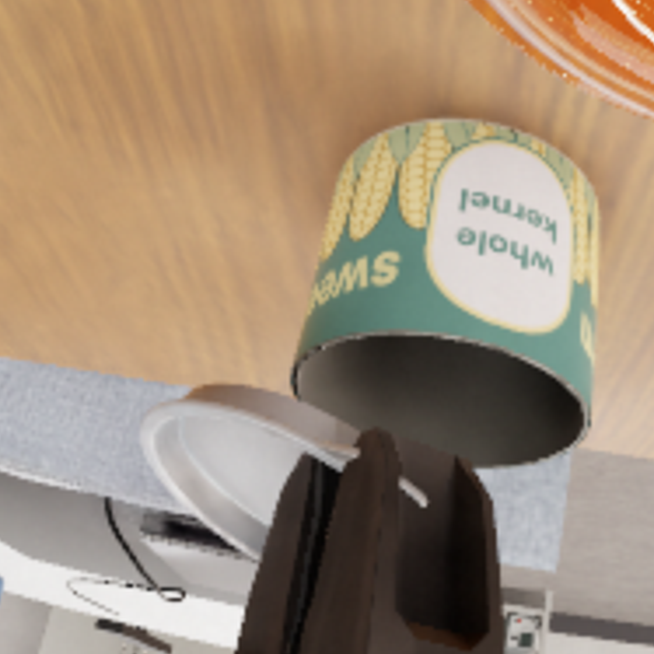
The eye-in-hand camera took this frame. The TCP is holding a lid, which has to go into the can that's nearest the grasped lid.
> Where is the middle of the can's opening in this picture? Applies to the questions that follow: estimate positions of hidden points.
x=438, y=409
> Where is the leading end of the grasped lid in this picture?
x=308, y=483
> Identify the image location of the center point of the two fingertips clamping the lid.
x=387, y=473
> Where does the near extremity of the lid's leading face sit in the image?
x=317, y=407
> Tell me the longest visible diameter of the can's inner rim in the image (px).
290 px
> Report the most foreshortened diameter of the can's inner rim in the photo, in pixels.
123 px
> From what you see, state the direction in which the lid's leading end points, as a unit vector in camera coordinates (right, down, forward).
[0.47, -0.76, 0.46]
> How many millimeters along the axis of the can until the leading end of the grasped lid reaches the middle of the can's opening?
24 mm
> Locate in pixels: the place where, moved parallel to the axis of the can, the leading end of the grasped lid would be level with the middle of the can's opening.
x=333, y=373
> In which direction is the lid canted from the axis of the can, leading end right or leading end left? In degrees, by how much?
Right, 15 degrees
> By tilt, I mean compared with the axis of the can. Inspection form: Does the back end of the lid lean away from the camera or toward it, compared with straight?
The back end leans 8° toward the camera.
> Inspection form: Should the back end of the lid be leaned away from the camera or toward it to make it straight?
The back end should be leaned 8° away from the camera.
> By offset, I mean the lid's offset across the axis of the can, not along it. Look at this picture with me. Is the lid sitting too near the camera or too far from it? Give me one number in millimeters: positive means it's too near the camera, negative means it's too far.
+8 mm
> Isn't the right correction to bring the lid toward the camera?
No
